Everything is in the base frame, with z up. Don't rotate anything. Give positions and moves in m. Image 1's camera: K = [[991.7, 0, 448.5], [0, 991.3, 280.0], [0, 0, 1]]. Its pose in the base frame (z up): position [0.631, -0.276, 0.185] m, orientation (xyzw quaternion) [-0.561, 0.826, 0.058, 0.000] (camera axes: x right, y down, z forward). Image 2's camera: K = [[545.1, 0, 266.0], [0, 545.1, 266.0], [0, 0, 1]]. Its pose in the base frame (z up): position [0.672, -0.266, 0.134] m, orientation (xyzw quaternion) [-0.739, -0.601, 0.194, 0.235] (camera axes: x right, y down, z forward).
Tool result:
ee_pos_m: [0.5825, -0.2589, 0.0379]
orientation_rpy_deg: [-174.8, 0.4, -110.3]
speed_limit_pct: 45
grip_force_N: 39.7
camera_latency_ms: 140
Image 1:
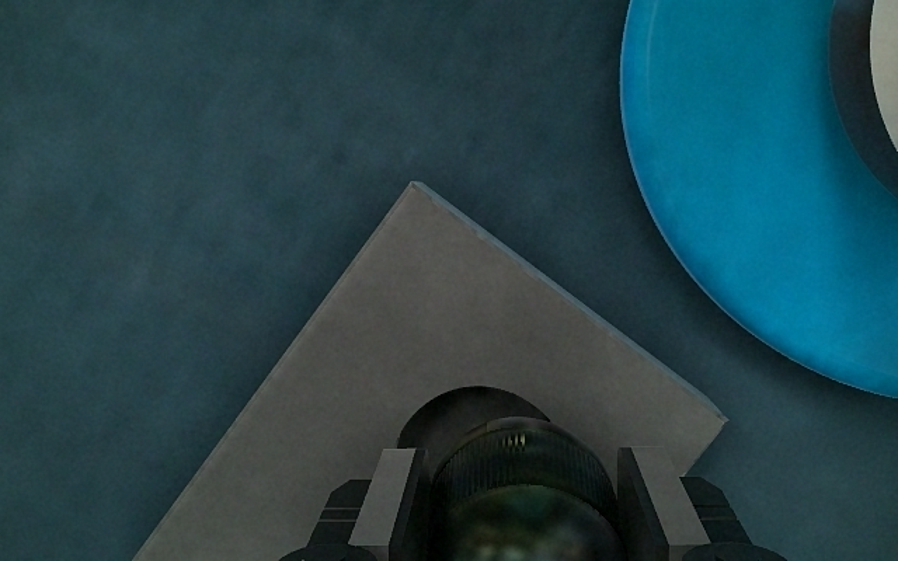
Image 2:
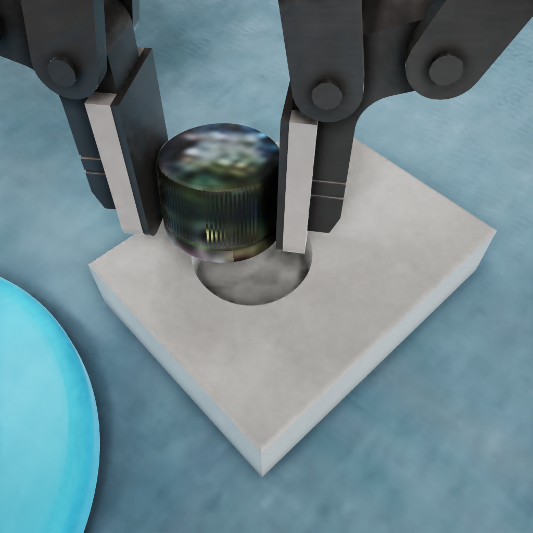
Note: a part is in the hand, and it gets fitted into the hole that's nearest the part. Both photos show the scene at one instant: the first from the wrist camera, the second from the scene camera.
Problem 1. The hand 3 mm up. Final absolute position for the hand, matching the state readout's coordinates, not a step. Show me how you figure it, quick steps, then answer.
Now at [0.5825, -0.2589, 0.0379]
Move by [0.0000, 0.0000, 0.0030]
x: 0.5825 + 0.0000 = 0.5825
y: -0.2589 + 0.0000 = -0.2589
z: 0.0379 + 0.0030 = 0.0409
Answer: [0.5825, -0.2589, 0.0409]
